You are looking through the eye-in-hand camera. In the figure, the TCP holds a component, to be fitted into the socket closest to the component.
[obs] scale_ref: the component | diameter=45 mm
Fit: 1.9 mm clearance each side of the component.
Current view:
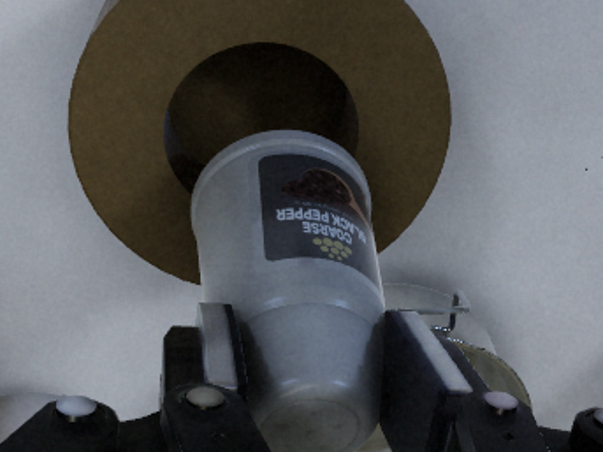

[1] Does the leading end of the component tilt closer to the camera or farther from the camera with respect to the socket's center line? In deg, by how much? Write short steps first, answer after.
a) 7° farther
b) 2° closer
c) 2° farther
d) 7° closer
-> Leading end at (280, 203)
50 mm back along its center line: (299, 348)
If it were straight, that would be at (296, 327)
The difference has a component of 23.1 px farther from the camera
At about 3.8 px/mm, that's 23.1 / 3.8 = 6.1 mm
Its rear end leans asin(6.1 / 50) = 7° that way, so its leading end points closer to the camera
Answer: d
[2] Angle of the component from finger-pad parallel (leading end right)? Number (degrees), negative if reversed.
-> 1
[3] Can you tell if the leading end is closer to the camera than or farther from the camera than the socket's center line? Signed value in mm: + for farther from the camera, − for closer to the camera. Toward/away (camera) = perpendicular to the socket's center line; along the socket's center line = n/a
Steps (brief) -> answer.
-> Leading end at (280, 203), socket at (261, 135)
Gap along the axis ≈ 5.2 mm
Pushed straight in, it lands at (278, 193)
Its miss has a component of 59.5 px farther from the camera
Scale that way ≈ 3.53 px/mm
Offset = 59.5 / 3.53 = 16.9 mm
Answer: 16.9
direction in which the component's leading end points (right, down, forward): [0.05, -0.63, 0.78]
